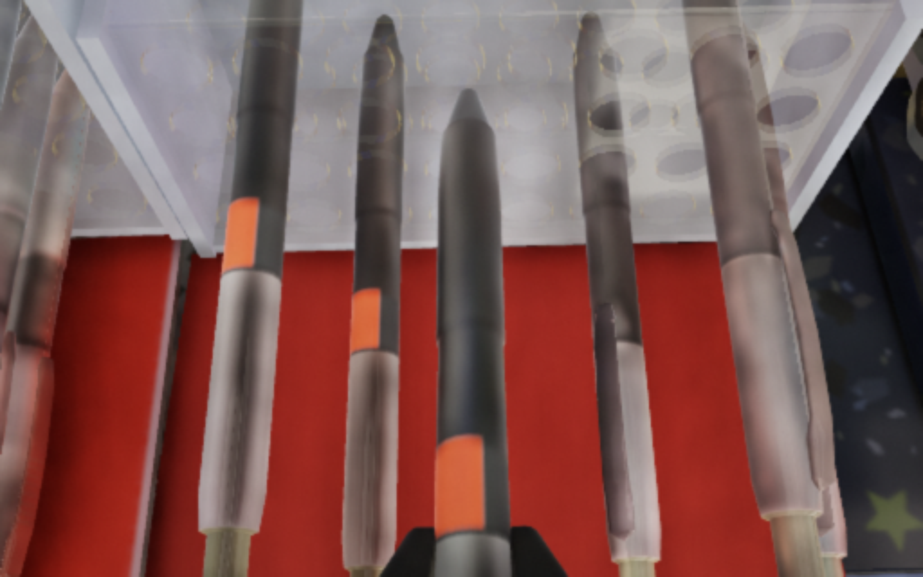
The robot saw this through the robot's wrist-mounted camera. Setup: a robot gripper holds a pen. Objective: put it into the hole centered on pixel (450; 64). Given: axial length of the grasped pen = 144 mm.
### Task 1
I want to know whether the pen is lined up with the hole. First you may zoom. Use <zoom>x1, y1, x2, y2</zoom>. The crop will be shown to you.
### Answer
<zoom>360, 20, 590, 250</zoom>
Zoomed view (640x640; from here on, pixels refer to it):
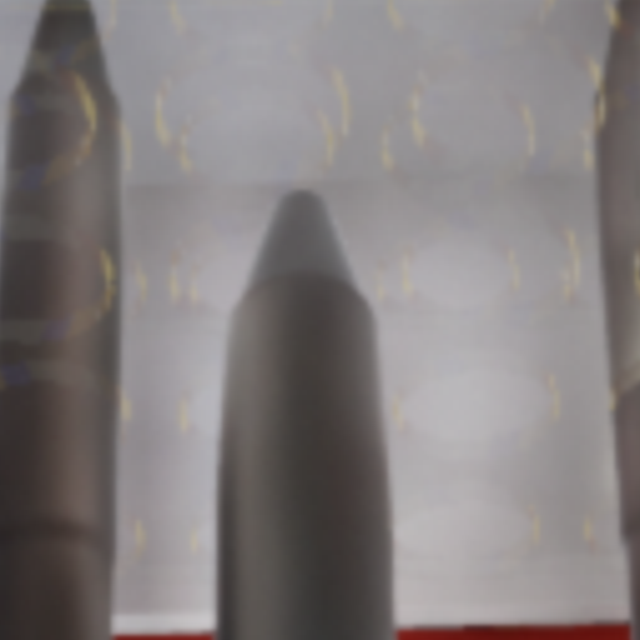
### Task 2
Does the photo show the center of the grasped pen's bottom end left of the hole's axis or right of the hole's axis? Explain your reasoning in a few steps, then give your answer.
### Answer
Leading end at [300, 202], hole at [252, 122]
Gap along the axis ≈ 2.6 mm
Pushed straight in, it lands at [299, 174]
Its miss has a component of 45.7 px right
Scale that way ≈ 14.61 px/mm
Offset = 45.7 / 14.61 = 3.1 mm
=> Right
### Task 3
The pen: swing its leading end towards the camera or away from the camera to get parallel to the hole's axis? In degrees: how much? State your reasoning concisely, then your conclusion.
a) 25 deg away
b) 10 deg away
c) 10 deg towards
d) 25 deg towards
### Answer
If it were straight, the pen would be seen about 49° from end-on
It's seen about 39° from end-on
Its tail end leans 49 - 39 = 10° towards the camera, so its leading end points away from the camera
=> c
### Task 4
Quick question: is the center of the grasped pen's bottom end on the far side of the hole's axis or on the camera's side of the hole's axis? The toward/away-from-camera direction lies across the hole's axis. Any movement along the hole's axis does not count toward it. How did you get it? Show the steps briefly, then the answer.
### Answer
Leading end at [300, 202], hole at [252, 122]
Gap along the axis ≈ 2.6 mm
Pushed straight in, it lands at [299, 174]
Its miss has a component of 52.8 px away from the camera
Scale that way ≈ 10.04 px/mm
Offset = 52.8 / 10.04 = 5.3 mm
=> Far side
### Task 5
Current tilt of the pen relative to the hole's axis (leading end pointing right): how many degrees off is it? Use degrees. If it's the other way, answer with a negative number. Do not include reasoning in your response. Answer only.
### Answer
1
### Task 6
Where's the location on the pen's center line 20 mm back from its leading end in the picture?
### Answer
[302, 404]
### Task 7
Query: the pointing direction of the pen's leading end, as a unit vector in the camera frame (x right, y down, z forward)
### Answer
[0.00, -0.79, 0.61]
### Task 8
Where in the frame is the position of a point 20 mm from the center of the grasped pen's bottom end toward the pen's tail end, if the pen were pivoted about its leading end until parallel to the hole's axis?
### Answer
[308, 438]
